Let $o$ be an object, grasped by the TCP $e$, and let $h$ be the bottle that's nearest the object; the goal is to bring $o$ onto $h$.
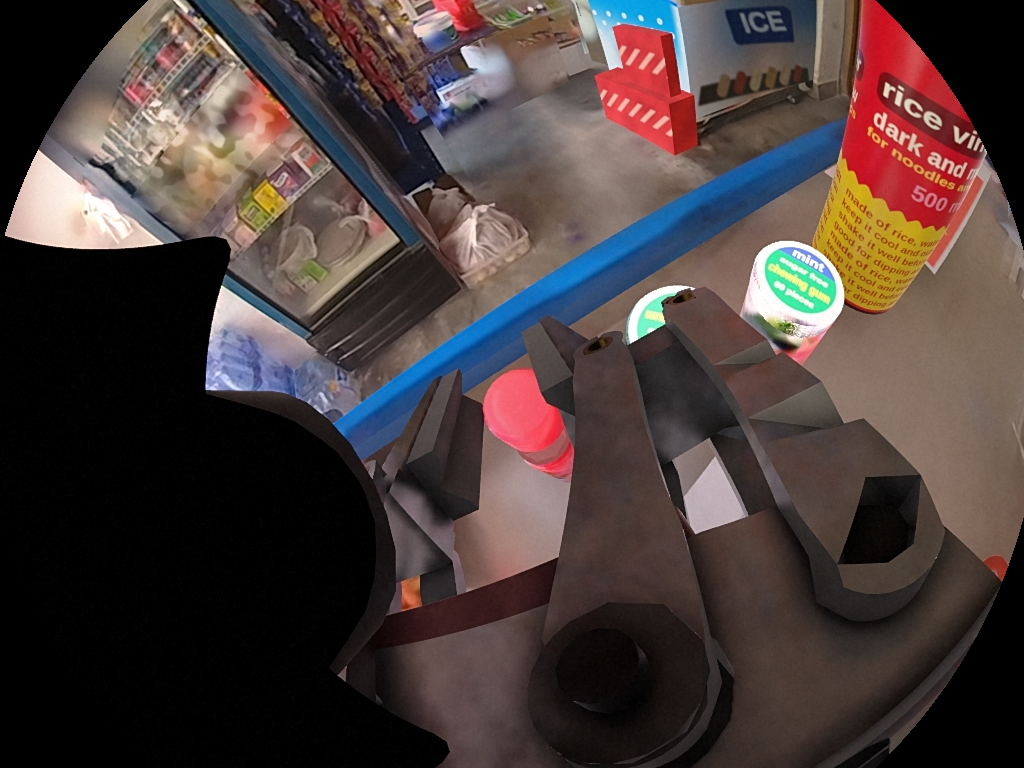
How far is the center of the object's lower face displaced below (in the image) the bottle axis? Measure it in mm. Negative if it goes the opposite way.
-2.7
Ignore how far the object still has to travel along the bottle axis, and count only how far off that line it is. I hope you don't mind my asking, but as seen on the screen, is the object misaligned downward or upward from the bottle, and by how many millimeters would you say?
Upward, 2.7 mm
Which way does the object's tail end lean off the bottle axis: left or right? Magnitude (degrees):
1.9° right
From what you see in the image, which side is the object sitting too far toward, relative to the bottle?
The right
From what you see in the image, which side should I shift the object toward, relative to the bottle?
The left
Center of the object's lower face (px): (531, 417)
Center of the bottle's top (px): (528, 426)
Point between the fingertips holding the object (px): (502, 372)
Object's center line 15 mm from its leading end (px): (520, 405)
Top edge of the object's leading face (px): (531, 384)
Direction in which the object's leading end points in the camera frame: [0.33, 0.37, 0.87]
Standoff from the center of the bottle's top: 3.1 mm
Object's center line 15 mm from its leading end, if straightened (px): (519, 405)
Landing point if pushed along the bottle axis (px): (534, 419)
